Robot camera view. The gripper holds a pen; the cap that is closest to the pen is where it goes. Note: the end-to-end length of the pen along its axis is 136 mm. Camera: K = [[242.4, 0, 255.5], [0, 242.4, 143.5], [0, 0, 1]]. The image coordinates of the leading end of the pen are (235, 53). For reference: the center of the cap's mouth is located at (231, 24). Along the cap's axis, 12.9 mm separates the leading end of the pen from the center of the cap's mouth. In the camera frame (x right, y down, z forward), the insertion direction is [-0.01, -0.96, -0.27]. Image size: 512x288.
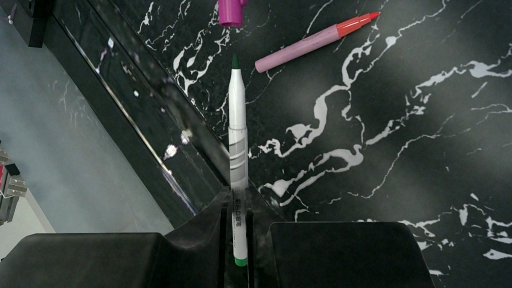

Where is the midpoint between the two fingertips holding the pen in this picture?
(240, 182)
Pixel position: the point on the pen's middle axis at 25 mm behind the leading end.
(237, 106)
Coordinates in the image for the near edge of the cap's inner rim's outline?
(231, 22)
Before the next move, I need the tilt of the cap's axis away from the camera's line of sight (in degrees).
80
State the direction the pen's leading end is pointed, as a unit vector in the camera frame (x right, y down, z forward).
[0.00, -0.91, -0.42]
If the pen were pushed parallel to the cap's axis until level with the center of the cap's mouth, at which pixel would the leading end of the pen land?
(234, 22)
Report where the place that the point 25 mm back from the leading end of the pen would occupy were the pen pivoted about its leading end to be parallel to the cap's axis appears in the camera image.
(237, 107)
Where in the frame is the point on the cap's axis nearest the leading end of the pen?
(232, 54)
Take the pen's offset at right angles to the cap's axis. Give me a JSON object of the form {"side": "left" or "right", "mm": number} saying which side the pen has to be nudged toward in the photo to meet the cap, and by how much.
{"side": "left", "mm": 2}
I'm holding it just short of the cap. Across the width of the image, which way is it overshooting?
To the right.
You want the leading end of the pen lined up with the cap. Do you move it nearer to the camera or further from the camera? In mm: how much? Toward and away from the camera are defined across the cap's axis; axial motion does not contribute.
Hard to tell from this view: probably between 4 mm nearer and 6 mm further. I'd look again from closer, or from another side.
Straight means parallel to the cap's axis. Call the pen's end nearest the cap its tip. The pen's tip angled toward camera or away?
toward
